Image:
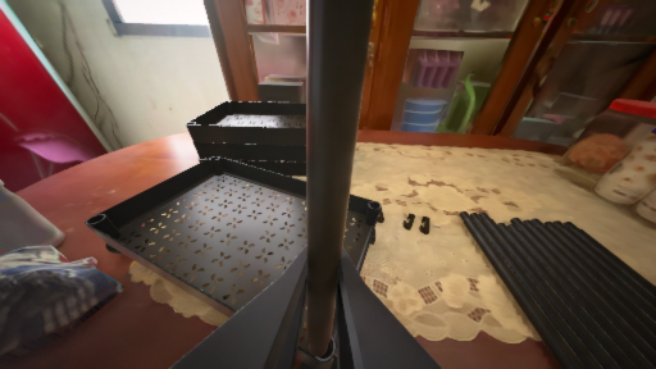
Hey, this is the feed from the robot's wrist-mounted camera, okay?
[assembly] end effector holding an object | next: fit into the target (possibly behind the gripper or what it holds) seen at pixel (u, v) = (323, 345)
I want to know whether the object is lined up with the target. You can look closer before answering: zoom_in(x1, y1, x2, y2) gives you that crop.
zoom_in(250, 239, 380, 369)
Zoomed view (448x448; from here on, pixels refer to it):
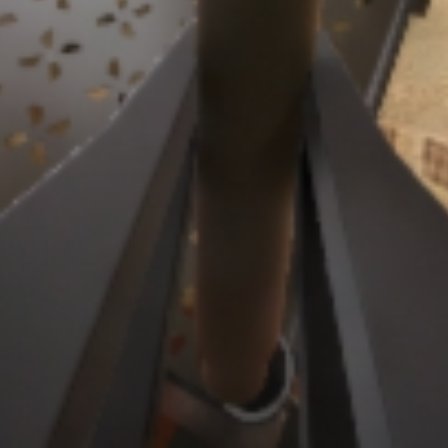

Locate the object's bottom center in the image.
[234, 366]

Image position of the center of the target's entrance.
[252, 367]

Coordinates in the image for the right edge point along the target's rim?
[285, 367]

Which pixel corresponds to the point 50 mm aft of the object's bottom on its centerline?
[243, 230]

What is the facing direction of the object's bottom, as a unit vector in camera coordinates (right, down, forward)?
[-0.05, 0.87, 0.50]

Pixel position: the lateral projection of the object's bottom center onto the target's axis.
[252, 362]

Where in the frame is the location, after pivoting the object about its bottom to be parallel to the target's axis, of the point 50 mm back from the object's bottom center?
[236, 264]

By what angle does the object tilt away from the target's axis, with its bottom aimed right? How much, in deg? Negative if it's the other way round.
-1.2

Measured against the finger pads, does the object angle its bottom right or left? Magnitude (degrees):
Right, 0.1°

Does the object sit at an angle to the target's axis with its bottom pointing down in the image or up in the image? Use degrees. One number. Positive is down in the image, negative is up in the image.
5.9

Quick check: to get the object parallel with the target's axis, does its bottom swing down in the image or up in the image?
Up
